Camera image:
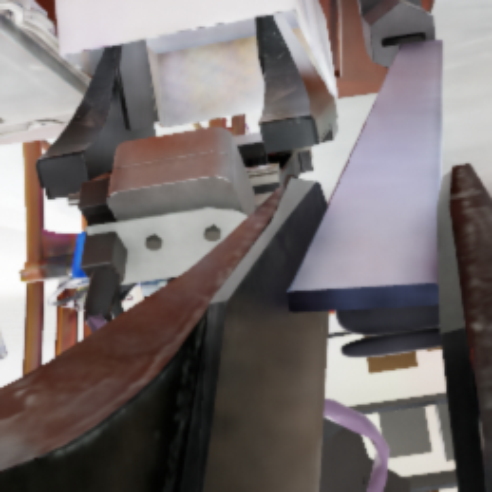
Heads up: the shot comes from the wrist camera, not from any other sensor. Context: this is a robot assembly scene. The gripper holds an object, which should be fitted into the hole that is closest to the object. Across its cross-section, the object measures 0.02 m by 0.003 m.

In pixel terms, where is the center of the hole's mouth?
[403, 39]

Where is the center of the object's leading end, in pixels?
[421, 44]

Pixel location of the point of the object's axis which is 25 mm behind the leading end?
[420, 51]

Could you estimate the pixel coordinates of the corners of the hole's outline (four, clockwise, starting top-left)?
[380, 38], [425, 31], [426, 40], [381, 47]

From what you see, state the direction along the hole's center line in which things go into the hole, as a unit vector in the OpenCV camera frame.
[-0.04, -0.34, 0.94]

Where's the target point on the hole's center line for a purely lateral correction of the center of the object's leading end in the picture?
[404, 40]

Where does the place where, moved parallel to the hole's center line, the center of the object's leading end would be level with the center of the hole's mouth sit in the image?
[420, 44]

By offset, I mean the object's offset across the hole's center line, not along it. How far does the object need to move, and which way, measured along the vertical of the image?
2 mm toward the top

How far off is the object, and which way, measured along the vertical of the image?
2 mm toward the bottom

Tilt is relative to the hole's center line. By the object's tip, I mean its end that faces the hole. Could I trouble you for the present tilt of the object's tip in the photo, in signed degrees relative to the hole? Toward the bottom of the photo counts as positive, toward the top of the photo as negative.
+3°

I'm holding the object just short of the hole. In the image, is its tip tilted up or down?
Down

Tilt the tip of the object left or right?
Left

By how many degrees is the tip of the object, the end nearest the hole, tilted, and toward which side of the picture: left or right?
12° to the right
